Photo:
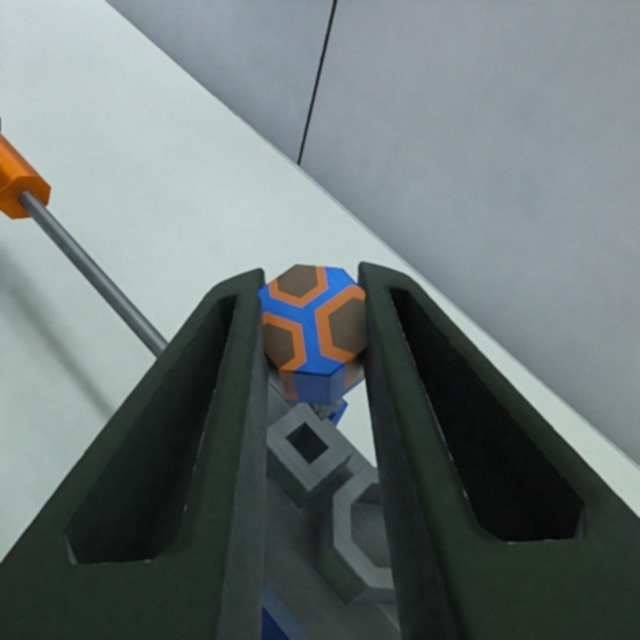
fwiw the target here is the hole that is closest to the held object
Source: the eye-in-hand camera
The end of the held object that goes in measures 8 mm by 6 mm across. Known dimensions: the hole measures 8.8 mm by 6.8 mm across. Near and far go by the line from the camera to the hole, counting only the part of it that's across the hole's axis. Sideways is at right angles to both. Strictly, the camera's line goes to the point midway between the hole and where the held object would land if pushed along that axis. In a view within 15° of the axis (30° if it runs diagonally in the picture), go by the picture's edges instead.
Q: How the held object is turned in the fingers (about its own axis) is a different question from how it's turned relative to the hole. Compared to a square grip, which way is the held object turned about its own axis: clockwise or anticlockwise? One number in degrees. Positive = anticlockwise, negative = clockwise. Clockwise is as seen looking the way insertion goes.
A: 35

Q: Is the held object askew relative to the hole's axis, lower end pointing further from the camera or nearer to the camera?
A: Further

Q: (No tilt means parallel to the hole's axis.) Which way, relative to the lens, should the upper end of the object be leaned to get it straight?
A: Away from the lens

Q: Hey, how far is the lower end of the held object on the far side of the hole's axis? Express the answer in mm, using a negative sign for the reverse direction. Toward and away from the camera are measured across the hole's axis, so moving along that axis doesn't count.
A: -0.9

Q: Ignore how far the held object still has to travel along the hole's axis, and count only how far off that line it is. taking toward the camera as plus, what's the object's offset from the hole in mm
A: +0.9 mm

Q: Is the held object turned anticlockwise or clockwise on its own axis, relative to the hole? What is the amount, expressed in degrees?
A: Clockwise, 5°

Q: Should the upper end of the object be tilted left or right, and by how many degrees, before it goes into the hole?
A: Right, 7 degrees

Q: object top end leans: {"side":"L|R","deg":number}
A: {"side":"L","deg":7}

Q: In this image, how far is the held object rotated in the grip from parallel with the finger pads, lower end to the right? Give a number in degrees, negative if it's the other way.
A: 2

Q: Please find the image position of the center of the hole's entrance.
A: (307, 442)

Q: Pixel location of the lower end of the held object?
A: (320, 398)

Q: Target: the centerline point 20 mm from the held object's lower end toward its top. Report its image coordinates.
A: (317, 367)

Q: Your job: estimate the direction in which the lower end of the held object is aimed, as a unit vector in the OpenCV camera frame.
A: [0.03, 0.39, 0.92]

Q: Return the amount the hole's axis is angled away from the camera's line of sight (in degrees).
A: 27°

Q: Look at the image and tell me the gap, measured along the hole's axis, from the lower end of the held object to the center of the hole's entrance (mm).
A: 22.1 mm

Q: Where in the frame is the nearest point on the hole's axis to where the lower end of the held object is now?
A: (328, 397)

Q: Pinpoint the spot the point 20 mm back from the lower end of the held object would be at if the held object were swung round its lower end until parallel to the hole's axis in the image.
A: (345, 343)
